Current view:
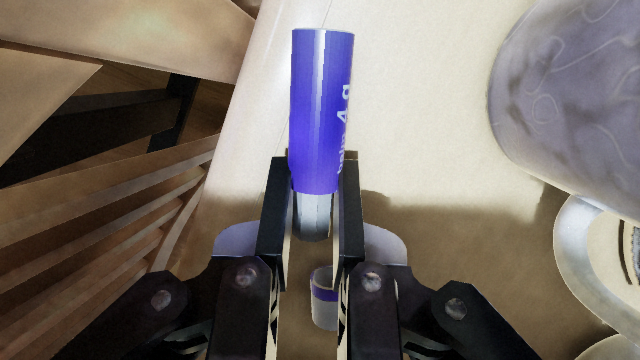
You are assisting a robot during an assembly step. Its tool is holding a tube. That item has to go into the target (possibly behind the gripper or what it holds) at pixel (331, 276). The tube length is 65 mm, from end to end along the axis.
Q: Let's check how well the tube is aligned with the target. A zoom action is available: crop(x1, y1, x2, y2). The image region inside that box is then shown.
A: crop(130, 50, 440, 360)
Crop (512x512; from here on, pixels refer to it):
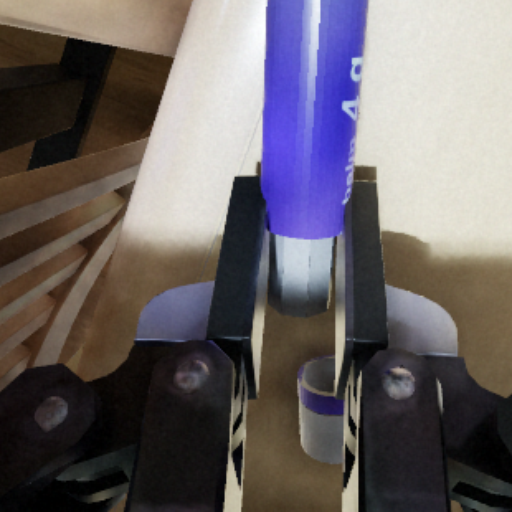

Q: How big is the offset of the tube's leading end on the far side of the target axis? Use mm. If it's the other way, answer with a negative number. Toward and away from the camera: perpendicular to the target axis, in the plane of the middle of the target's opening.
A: -13.5

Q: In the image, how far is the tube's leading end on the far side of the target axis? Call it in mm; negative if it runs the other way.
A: -13.5

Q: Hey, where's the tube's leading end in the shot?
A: (299, 301)

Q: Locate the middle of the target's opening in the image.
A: (333, 374)

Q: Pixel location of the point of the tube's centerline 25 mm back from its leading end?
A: (306, 189)

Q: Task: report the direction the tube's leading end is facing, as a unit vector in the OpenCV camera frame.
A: [-0.07, 0.94, 0.34]

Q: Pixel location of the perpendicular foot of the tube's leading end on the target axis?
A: (331, 275)
